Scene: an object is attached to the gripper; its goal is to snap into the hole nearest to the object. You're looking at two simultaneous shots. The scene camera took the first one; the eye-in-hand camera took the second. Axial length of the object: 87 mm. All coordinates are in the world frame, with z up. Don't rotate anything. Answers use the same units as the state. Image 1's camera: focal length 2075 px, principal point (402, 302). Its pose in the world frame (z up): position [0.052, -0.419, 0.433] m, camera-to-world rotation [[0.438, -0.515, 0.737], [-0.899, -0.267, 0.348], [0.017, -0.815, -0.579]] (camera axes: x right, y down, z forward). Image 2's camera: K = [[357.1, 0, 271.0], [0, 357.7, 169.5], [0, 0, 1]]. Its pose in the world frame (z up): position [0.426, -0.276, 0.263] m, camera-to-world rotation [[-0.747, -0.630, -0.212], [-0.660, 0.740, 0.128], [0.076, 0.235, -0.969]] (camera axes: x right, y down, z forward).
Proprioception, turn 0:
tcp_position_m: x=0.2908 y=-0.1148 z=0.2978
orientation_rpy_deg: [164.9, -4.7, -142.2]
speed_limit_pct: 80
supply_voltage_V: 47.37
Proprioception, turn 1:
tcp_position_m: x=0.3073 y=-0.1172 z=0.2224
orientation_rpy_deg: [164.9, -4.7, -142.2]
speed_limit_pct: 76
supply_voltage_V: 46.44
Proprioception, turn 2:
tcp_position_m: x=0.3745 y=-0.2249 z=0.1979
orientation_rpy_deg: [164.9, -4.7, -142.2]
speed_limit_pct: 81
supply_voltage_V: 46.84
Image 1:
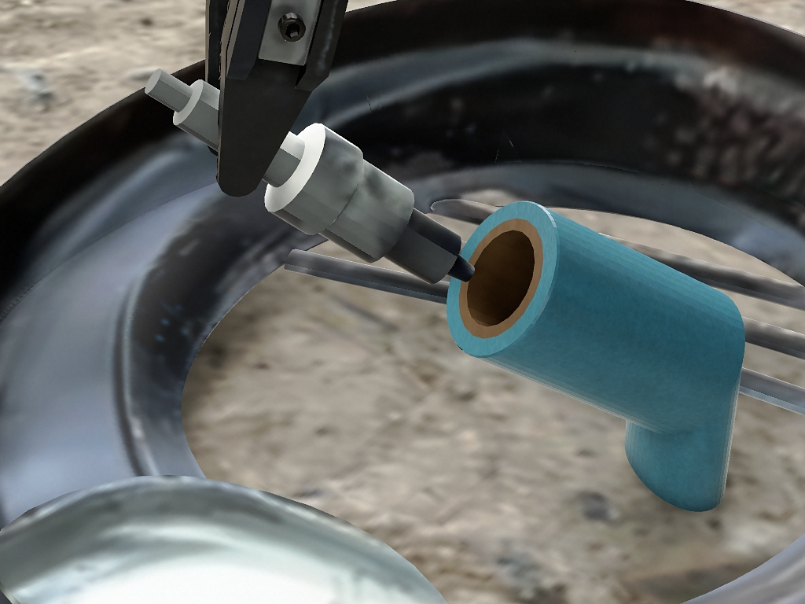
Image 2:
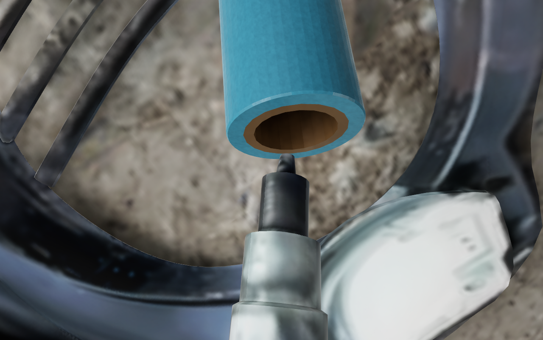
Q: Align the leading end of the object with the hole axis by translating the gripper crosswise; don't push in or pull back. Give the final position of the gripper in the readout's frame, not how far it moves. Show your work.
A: Now at x=0.3745 y=-0.2249 z=0.1979
Move by x=-0.0006 y=-0.0033 z=0.0027
x: 0.3745 - 0.0006 = 0.3739
y: -0.2249 - 0.0033 = -0.2282
z: 0.1979 + 0.0027 = 0.2006
=> x=0.3739 y=-0.2282 z=0.2006
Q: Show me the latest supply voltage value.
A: 46.84 V
